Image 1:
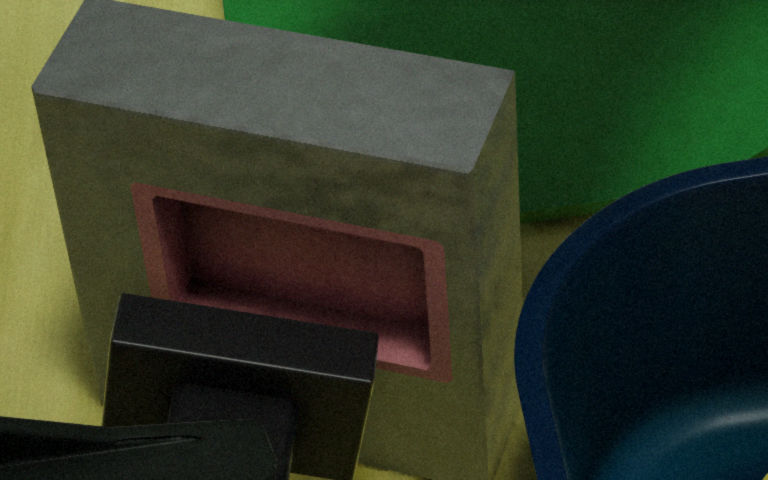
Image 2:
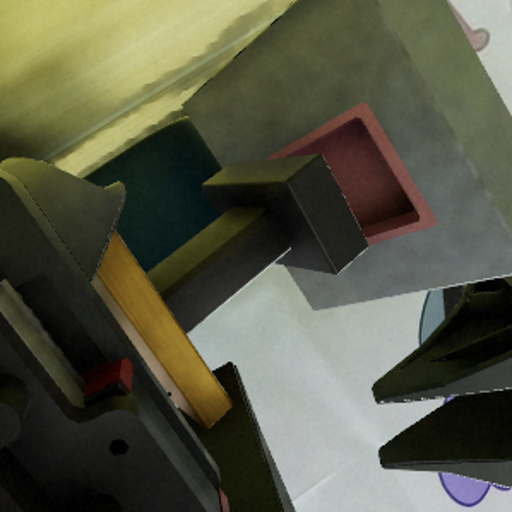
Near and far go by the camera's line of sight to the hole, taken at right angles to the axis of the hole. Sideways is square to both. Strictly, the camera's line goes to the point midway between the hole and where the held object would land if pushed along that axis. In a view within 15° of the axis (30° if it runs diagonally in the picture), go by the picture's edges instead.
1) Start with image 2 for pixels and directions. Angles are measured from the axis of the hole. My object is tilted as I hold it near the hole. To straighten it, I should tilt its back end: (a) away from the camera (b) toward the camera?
b
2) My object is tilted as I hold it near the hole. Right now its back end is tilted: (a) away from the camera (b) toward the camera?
a
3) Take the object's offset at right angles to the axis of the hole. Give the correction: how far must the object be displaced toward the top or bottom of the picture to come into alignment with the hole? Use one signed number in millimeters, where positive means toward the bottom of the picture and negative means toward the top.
+5.2 mm
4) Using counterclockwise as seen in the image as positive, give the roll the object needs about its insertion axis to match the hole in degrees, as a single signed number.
11
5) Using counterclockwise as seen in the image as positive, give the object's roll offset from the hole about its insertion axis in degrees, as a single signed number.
-11
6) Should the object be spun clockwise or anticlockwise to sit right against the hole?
anticlockwise
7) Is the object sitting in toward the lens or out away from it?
in
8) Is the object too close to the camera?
Yes.
